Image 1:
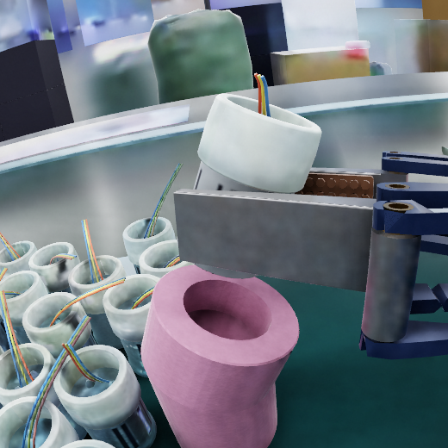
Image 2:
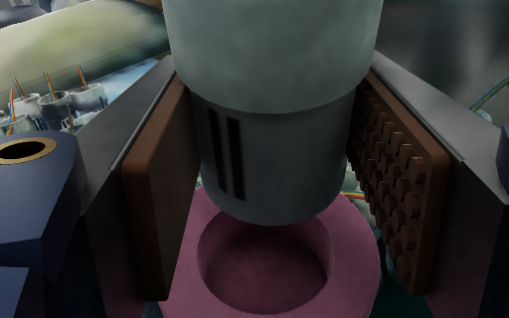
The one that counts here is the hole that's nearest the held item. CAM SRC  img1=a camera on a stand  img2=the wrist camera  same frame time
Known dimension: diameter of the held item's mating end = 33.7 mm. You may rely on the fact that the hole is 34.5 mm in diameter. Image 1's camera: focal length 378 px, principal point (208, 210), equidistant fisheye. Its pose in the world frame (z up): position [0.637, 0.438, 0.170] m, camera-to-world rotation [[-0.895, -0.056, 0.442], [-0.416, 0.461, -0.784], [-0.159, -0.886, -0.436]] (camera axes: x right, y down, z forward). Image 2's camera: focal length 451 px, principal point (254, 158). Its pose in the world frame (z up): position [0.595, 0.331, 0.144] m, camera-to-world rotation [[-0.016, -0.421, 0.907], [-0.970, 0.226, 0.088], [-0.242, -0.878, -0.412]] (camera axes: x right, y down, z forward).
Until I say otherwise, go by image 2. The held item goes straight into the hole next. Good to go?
No. Shift the held item 2.0 mm to the left and 9.8 mm toward the viewer. Then guide it straight in.
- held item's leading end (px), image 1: (222, 250)
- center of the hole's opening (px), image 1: (228, 307)
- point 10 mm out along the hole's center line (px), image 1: (235, 286)
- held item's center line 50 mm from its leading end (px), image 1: (267, 117)
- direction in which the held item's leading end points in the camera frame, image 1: [-0.27, 0.87, 0.42]
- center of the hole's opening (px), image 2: (264, 249)
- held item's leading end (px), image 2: (272, 167)
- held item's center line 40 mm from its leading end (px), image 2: (271, 13)
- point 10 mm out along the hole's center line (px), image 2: (264, 226)
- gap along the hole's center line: 19.7 mm
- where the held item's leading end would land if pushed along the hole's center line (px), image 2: (272, 218)
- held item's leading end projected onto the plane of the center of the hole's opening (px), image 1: (208, 293)
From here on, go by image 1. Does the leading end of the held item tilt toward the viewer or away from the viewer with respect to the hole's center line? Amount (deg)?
away, 1°
